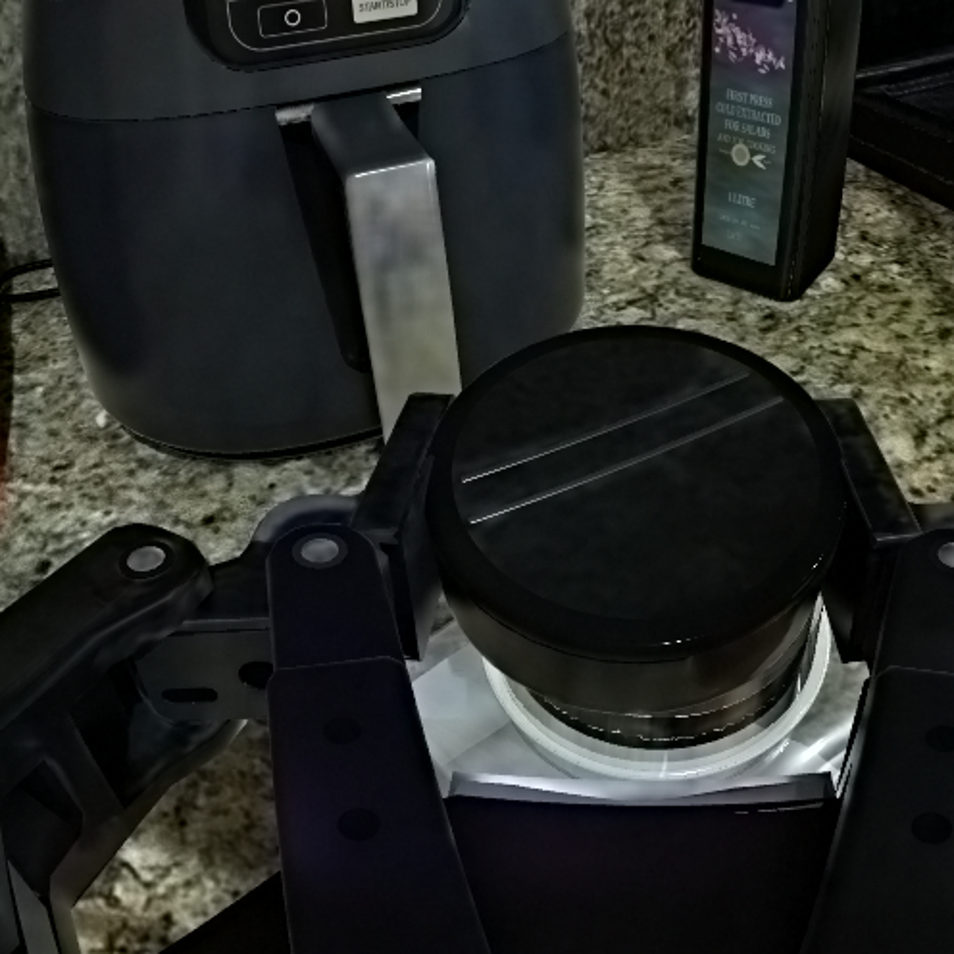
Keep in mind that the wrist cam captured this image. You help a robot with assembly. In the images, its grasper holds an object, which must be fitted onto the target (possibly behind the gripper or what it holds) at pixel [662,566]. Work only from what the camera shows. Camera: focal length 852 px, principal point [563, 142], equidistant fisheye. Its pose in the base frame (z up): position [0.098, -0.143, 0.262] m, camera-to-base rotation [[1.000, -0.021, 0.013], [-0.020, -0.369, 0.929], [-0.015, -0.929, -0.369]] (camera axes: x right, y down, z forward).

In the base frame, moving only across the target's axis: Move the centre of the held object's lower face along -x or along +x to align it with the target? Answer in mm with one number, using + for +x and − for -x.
5
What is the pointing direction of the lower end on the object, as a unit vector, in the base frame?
[0.01, 0.13, -0.99]
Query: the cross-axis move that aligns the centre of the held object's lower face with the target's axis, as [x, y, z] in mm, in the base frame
[4.7, -0.1, 0.0]
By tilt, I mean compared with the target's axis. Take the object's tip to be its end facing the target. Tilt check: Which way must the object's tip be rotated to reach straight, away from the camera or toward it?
The tip must be rotated 7° toward the camera.
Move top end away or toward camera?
away
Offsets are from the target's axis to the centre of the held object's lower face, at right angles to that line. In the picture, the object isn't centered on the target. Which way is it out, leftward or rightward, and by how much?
Leftward, 5 mm
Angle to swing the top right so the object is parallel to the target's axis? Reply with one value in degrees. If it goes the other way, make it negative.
-1
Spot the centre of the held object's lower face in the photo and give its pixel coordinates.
[631, 543]
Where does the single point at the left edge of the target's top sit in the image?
[497, 553]
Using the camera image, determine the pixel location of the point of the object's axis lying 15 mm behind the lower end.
[635, 480]
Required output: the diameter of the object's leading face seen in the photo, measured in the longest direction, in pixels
382 px
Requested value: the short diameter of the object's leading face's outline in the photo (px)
308 px
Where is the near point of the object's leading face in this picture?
[614, 716]
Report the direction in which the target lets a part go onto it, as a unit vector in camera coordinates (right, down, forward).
[0.02, 0.93, 0.37]
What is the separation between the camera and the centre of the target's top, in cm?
13.0 cm
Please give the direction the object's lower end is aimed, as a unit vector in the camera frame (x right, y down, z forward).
[0.02, 0.87, 0.49]
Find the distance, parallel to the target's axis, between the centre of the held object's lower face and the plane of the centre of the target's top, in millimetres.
5 mm
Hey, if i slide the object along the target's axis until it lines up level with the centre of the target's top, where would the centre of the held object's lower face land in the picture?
[630, 567]
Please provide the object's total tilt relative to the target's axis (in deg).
7°
